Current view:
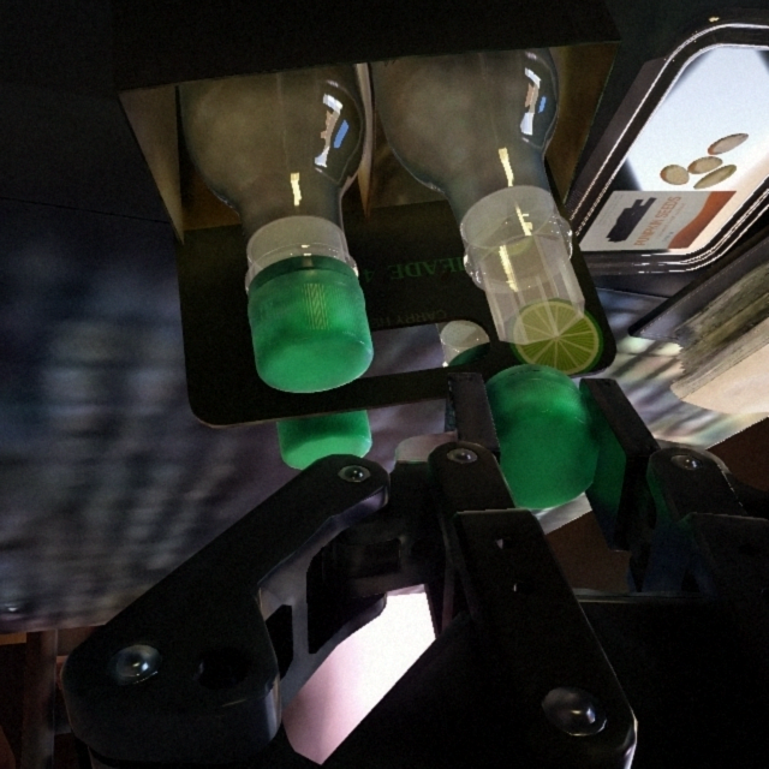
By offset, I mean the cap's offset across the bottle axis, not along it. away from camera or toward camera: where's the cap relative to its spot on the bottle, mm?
away from camera, 11.4 mm
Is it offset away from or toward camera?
Away
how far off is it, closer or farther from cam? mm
farther, 11.4 mm
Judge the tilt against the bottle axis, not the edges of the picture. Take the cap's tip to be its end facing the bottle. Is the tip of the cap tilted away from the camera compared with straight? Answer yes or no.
yes
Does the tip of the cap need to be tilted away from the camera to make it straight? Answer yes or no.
no
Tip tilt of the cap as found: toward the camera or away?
As found, the tip is tilted 35° away from the camera.
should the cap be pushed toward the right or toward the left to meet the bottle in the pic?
toward the right
